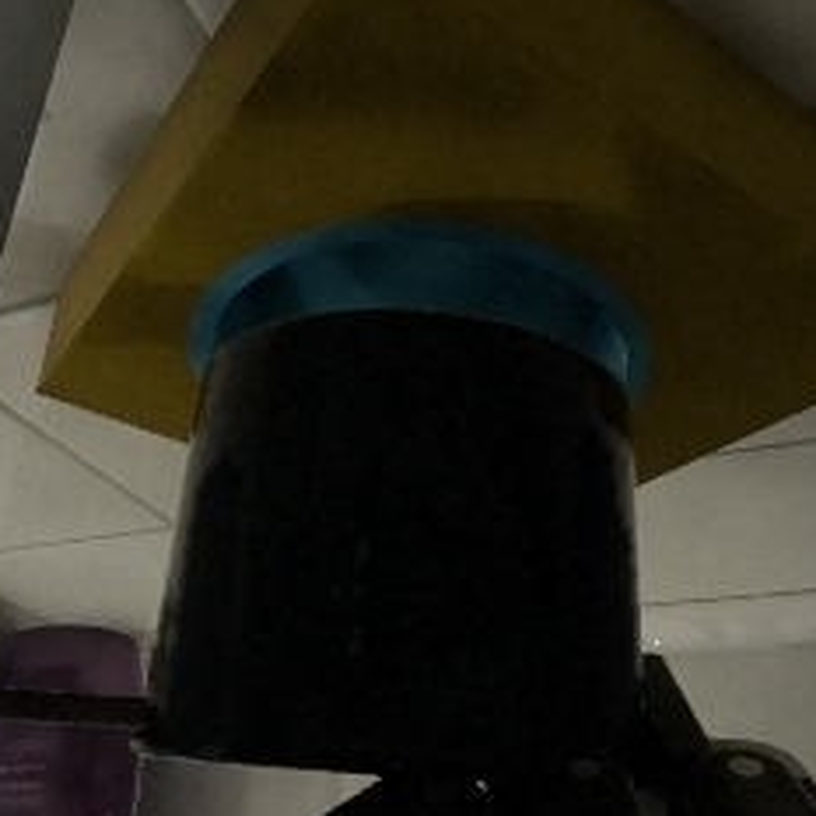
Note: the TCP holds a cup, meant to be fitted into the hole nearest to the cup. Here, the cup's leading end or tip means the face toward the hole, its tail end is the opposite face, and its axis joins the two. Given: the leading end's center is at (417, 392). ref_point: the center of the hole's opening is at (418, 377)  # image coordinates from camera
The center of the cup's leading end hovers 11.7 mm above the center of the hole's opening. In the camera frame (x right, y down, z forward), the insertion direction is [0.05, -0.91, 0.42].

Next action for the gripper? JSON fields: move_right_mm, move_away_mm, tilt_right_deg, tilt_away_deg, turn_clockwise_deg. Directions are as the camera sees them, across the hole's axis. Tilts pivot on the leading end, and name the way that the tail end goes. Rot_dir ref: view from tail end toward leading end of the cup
{"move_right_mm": 0.1, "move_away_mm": 13.5, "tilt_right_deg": 1, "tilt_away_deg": -11, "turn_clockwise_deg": 0}
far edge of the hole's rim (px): (413, 471)
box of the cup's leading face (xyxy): [210, 300, 625, 454]
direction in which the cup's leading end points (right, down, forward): [0.07, -0.97, 0.23]
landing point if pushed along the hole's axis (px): (420, 334)
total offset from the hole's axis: 13.5 mm
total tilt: 11°
